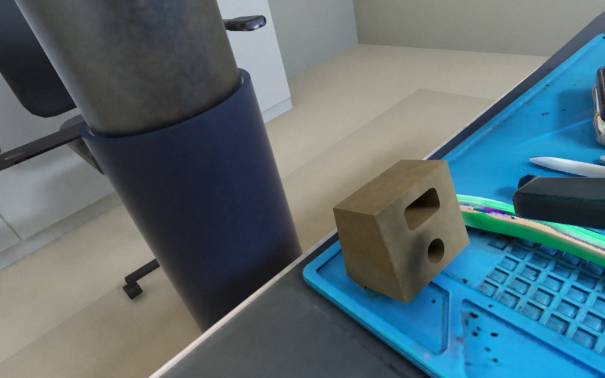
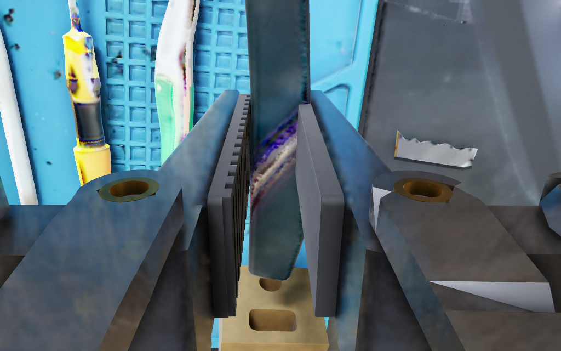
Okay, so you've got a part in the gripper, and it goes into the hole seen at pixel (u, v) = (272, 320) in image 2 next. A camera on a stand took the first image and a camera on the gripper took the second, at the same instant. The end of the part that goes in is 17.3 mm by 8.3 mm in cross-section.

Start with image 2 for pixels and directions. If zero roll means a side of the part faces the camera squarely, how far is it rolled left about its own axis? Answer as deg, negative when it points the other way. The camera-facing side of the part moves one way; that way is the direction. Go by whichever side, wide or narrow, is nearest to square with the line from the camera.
+2
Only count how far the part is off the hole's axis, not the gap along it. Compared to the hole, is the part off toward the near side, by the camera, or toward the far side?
Toward the near side, 6.0 mm.
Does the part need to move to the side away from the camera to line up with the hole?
Yes
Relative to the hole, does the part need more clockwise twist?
No.
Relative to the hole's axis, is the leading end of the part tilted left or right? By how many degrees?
8° right
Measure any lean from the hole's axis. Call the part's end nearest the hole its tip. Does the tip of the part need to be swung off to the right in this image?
No.
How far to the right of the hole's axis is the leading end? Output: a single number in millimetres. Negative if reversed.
-2.9
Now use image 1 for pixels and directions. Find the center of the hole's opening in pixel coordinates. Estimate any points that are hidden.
(422, 208)
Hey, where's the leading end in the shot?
(517, 199)
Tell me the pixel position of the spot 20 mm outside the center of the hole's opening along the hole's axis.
(472, 215)
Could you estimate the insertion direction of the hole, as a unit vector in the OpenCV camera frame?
[-0.54, -0.07, 0.84]
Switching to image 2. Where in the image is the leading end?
(274, 273)
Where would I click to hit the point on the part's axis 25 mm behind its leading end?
(274, 218)
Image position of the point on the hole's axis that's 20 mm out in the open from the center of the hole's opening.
(280, 287)
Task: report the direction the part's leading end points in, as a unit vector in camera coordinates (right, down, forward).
[-0.01, 0.82, 0.58]
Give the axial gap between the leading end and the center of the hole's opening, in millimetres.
33.3
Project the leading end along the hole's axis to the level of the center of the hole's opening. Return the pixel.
(262, 331)
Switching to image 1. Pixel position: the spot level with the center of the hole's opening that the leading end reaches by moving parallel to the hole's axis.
(425, 190)
